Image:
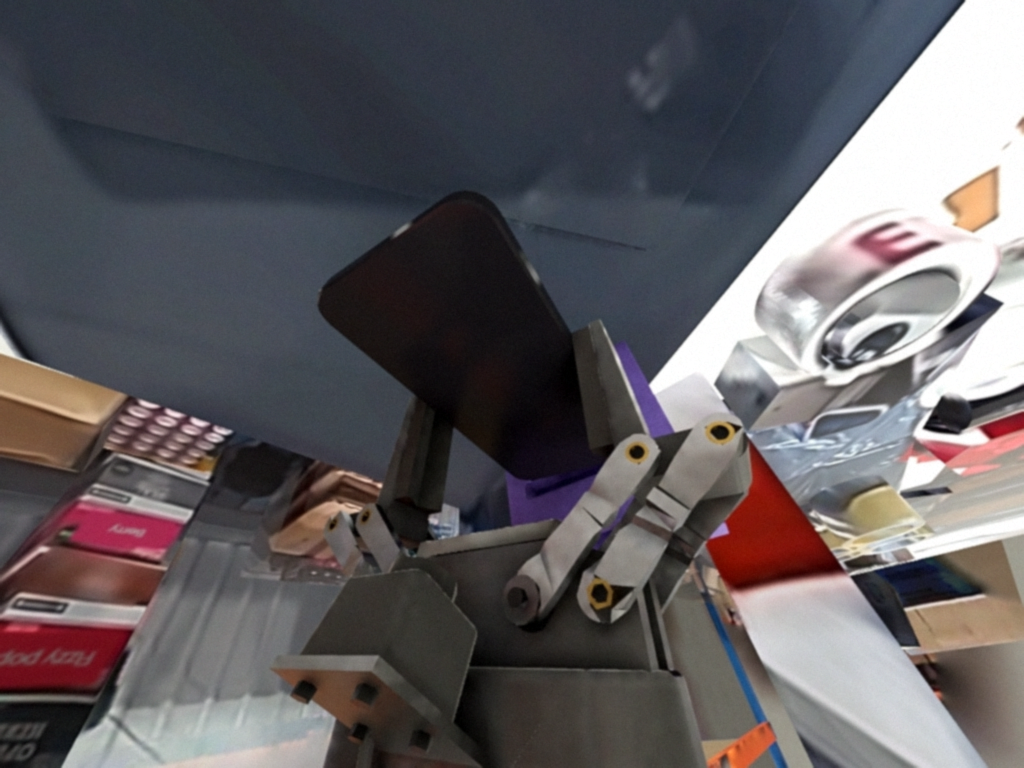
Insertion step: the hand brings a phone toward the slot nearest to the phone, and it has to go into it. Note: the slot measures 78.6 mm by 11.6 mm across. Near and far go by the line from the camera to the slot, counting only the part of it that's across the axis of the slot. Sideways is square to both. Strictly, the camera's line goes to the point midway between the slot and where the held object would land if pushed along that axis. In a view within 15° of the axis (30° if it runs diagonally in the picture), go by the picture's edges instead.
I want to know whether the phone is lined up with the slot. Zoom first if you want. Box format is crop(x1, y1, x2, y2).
crop(260, 140, 750, 630)
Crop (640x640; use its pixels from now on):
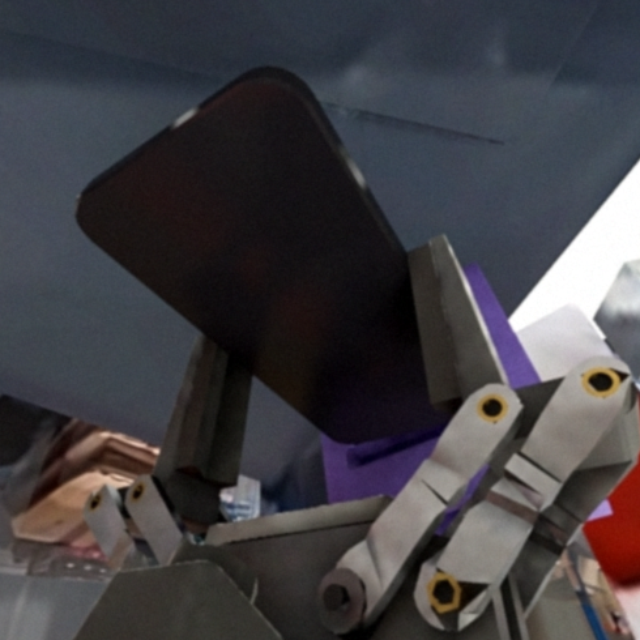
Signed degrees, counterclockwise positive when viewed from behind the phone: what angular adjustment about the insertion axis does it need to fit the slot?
+8
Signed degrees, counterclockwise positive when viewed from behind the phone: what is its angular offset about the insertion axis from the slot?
-8
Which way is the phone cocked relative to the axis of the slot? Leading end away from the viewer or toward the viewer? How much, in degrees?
toward, 3 deg
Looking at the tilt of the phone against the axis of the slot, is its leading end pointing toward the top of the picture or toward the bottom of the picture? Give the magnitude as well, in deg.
down, 3 deg
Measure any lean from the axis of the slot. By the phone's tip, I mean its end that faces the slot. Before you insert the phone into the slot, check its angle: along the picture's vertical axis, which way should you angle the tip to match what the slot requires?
Up
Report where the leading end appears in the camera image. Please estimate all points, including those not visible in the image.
(410, 423)
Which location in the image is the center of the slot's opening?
(415, 433)
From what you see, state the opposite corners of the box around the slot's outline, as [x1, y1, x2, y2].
[345, 393, 498, 470]
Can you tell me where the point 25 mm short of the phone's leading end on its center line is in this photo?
(388, 398)
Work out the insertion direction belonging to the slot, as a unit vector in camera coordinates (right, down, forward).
[0.52, 0.54, 0.66]
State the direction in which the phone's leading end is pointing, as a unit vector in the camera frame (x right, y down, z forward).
[0.51, 0.60, 0.62]
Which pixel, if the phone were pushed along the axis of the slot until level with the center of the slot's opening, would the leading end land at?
(417, 430)
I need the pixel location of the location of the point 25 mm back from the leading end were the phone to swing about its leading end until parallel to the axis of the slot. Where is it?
(388, 402)
